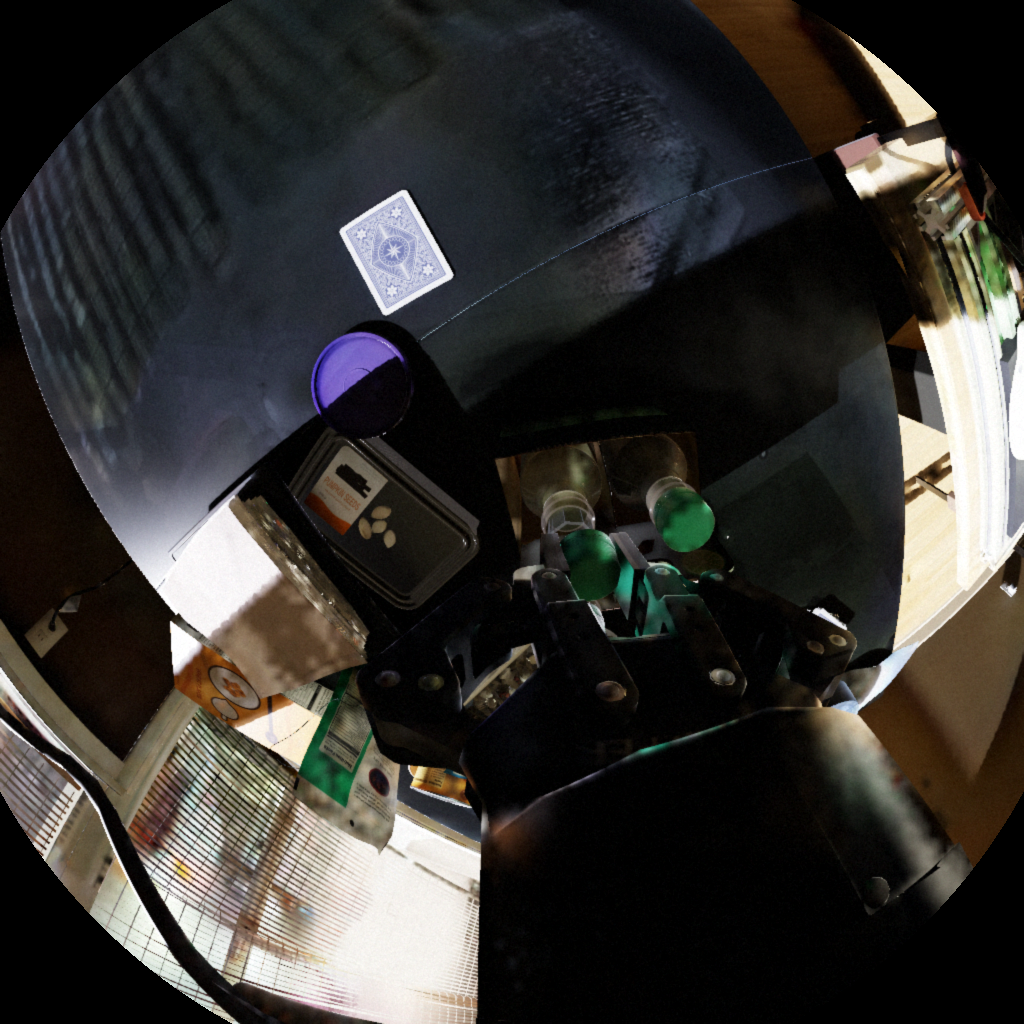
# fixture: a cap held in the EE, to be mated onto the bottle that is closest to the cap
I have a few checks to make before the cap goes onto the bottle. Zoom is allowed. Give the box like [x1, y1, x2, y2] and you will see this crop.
[510, 450, 630, 570]
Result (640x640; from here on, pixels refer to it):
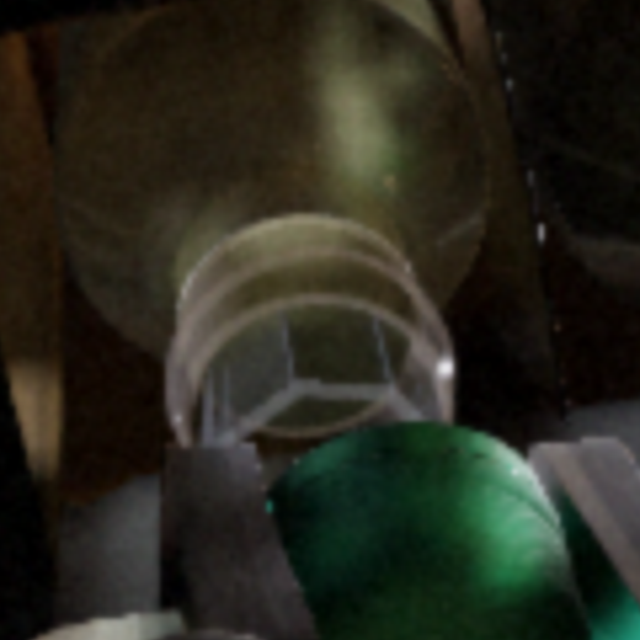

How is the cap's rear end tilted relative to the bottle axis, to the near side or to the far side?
far side

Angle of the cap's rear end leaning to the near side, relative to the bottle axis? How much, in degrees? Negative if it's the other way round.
-9

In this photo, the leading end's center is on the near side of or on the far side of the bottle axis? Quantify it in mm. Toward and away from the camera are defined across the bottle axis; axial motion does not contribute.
far side, 3.5 mm

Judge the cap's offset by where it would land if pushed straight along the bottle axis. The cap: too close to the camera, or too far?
Too far
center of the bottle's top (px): (330, 490)
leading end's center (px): (396, 545)
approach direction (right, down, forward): [0.04, -0.43, 0.90]
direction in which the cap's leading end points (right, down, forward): [-0.01, -0.56, 0.83]
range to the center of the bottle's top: 17.4 cm
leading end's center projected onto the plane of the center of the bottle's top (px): (390, 515)
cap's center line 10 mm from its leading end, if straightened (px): (411, 614)
